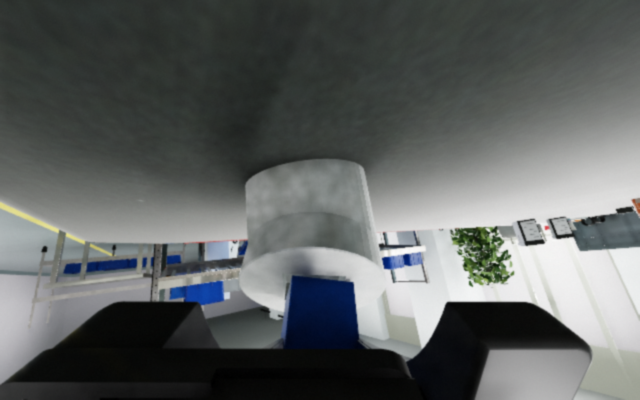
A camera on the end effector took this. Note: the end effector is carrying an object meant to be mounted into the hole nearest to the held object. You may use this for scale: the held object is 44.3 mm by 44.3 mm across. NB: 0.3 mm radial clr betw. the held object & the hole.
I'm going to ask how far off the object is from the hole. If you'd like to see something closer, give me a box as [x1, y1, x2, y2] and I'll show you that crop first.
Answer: [260, 260, 400, 400]
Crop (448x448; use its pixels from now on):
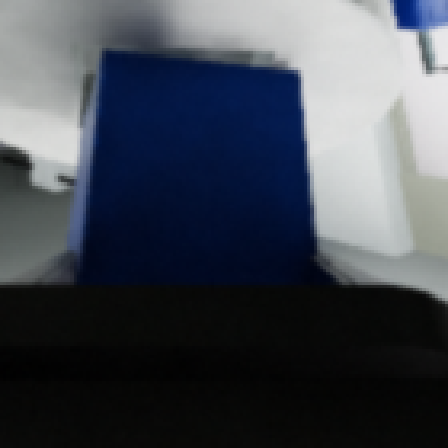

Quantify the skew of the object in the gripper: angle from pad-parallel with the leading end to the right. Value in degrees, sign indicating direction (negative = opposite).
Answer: +1

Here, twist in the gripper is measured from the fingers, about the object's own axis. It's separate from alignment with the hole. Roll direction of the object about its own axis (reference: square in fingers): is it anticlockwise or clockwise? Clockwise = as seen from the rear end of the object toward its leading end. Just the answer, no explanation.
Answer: Clockwise

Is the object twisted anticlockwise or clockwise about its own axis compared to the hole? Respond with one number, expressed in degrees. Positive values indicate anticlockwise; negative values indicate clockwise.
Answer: -8

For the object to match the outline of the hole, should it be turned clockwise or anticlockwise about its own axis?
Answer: Anticlockwise

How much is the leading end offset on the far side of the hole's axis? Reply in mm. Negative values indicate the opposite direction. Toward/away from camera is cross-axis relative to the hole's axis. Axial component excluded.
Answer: 0

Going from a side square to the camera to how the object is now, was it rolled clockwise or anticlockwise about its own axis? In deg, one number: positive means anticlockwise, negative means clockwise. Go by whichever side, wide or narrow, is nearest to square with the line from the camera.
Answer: -11

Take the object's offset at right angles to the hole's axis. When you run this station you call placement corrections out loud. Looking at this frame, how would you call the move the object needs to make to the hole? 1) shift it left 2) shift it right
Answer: 1

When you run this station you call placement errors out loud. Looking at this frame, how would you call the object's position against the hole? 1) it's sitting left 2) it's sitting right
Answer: 2

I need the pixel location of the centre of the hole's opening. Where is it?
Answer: (168, 93)

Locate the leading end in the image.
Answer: (183, 101)

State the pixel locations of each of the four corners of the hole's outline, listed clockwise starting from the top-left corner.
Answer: (70, 43), (276, 52), (249, 134), (78, 128)

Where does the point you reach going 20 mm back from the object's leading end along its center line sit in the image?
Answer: (181, 192)

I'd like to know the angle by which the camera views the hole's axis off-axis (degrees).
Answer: 66

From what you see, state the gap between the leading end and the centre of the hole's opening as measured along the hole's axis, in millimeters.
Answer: 2

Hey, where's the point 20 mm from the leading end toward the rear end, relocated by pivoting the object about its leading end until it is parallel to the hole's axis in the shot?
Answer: (182, 192)

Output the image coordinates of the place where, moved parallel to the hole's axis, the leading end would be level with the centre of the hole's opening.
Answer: (183, 94)
